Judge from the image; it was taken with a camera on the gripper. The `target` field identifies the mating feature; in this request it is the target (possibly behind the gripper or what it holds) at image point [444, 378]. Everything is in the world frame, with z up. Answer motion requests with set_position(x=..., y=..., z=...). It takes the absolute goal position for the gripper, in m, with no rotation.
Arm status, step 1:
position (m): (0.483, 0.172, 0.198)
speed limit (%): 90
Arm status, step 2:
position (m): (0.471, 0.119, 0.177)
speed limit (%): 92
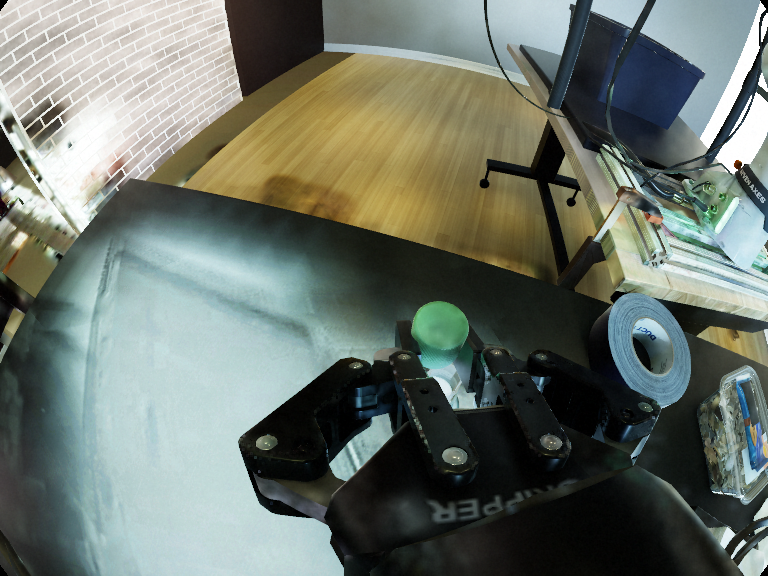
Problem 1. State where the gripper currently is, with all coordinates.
(0.471, 0.119, 0.177)
